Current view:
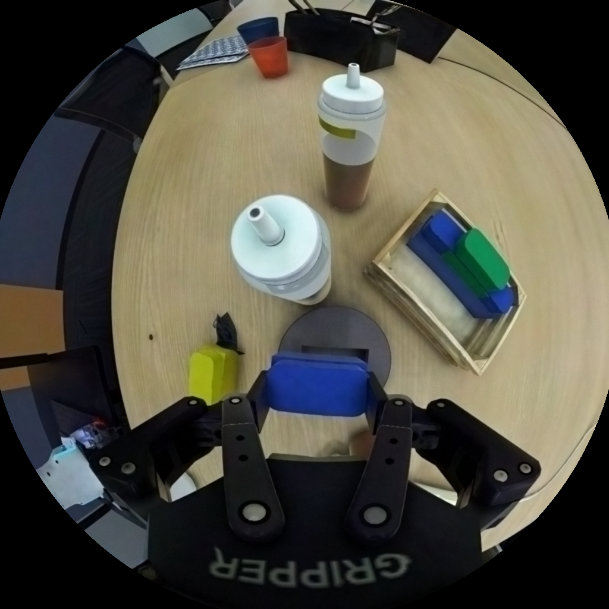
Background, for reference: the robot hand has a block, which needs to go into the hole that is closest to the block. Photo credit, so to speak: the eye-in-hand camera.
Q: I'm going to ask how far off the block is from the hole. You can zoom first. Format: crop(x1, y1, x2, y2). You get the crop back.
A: crop(240, 290, 400, 450)
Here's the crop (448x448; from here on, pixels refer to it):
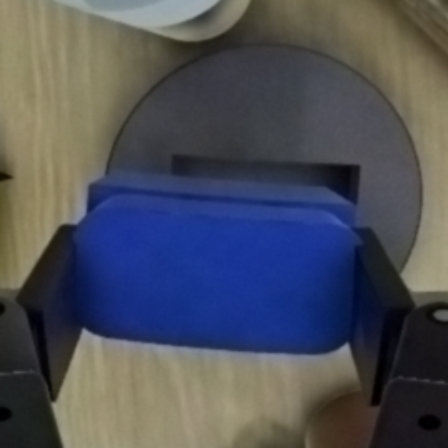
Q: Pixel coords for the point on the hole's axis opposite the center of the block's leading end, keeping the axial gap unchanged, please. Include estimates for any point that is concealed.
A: (264, 231)
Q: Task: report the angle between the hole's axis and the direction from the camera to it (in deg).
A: 13
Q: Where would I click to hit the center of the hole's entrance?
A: (263, 207)
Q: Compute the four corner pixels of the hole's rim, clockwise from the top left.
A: (172, 153), (360, 164), (351, 256), (166, 244)
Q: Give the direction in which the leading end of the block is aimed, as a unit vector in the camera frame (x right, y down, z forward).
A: [0.05, 0.13, 0.99]
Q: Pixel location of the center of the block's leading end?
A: (216, 231)
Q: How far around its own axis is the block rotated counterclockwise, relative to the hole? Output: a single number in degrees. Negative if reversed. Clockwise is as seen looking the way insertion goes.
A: -1
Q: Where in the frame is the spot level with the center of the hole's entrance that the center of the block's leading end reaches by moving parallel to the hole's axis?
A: (222, 207)
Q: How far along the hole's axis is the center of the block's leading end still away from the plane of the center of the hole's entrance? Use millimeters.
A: Can't tell exactly when looking along the axis: probably 22 to 44 mm. A look from the side would help.
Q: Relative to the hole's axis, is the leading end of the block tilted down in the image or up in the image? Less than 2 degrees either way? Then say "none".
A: down
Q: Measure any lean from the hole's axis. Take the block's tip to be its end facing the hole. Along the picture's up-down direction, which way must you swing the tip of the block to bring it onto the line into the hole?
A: Upward
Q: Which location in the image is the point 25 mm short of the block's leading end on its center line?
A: (216, 249)
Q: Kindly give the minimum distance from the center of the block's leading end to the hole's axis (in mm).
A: 14.0
